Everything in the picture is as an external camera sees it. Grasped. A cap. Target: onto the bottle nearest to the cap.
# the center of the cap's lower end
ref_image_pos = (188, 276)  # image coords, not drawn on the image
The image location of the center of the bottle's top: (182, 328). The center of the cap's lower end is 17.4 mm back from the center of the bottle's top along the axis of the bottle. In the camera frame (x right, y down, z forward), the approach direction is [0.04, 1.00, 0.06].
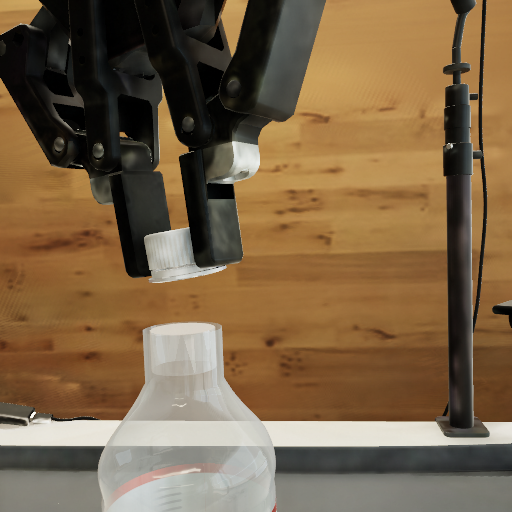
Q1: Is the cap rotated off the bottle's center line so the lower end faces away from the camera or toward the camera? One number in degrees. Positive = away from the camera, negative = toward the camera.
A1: -1
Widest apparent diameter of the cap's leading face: 79 px
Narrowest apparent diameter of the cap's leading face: 5 px
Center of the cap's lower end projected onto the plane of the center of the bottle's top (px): (190, 325)
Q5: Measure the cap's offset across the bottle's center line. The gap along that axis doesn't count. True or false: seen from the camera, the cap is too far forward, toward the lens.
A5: False
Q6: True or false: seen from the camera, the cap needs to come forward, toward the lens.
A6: True
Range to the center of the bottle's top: 19.6 cm
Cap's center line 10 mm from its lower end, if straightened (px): (186, 247)
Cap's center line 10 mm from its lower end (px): (183, 247)
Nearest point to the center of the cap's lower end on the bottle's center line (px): (180, 277)
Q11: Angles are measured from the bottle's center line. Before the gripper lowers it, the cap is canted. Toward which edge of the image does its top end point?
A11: Left
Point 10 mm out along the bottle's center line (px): (181, 299)
